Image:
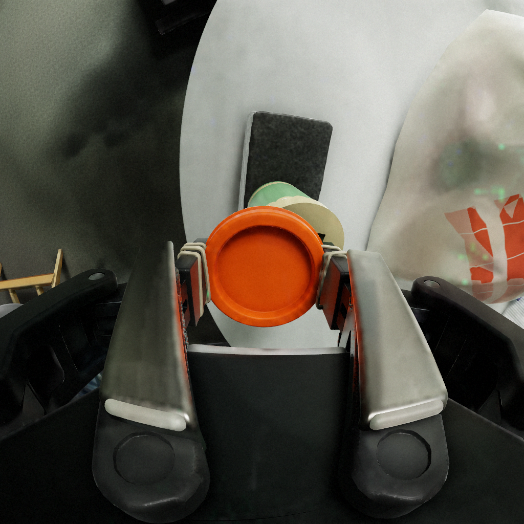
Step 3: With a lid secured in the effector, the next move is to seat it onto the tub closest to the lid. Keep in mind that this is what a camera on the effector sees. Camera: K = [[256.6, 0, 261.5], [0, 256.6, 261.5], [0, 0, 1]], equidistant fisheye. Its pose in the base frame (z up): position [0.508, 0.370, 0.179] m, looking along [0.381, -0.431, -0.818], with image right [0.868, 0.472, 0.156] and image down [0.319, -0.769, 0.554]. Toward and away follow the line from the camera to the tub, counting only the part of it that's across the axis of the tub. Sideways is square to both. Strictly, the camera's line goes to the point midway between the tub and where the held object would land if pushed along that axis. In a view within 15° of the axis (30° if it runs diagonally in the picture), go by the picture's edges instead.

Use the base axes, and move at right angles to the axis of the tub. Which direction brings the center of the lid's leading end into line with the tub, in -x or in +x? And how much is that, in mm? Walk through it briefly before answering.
Move right ≈ 17.1 mm, along [0.65, 0.76, 0.00]
Move away from the camera ≈ 6.7 mm, along [0.76, -0.65, 0.00]
x: 17.1 × 0.65 + 6.7 × 0.76 = 16.2 mm
Answer: +x, 16.2 mm
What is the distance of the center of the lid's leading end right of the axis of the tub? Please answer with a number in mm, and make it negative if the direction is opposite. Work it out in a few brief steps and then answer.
Leading end at [264, 268], tub at [299, 249]
Gap along the axis ≈ 12.2 mm
Pushed straight on, it lands at [259, 252]
Its miss has a component of 37.5 px left
Scale that way ≈ 2.19 px/mm
Offset = 37.5 / 2.19 = 17.1 mm
Answer: -17.1
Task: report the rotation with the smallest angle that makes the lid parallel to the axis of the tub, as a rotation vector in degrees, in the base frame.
[7, 15, 0]
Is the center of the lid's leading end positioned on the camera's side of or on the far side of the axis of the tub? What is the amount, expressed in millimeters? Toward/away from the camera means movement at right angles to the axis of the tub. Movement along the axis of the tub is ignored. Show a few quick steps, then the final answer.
Leading end at [264, 268], tub at [299, 249]
Gap along the axis ≈ 12.2 mm
Pushed straight on, it lands at [259, 252]
Its miss has a component of 12.1 px towards the camera
Scale that way ≈ 1.82 px/mm
Offset = 12.1 / 1.82 = 6.6 mm
Answer: Camera's side, 6.6 mm
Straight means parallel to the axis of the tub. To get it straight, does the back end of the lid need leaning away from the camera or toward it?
Away from the camera
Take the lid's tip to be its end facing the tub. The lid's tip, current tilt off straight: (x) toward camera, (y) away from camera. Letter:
y
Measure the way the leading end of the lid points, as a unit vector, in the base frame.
[0.25, -0.12, -0.96]
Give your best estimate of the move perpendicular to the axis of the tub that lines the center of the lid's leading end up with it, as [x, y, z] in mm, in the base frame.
[16.2, 8.6, 0.0]
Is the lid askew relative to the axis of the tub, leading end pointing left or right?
Right
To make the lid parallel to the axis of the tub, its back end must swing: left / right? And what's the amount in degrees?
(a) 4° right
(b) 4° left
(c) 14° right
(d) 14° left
a
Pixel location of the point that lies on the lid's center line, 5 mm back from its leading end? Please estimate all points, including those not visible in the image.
[264, 273]
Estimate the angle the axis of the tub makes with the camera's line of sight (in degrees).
36°
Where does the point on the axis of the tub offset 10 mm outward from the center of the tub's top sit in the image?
[305, 261]
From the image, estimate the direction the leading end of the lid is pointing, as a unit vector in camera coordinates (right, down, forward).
[0.01, -0.36, 0.93]
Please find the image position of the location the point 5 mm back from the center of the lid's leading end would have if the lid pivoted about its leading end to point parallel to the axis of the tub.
[266, 275]
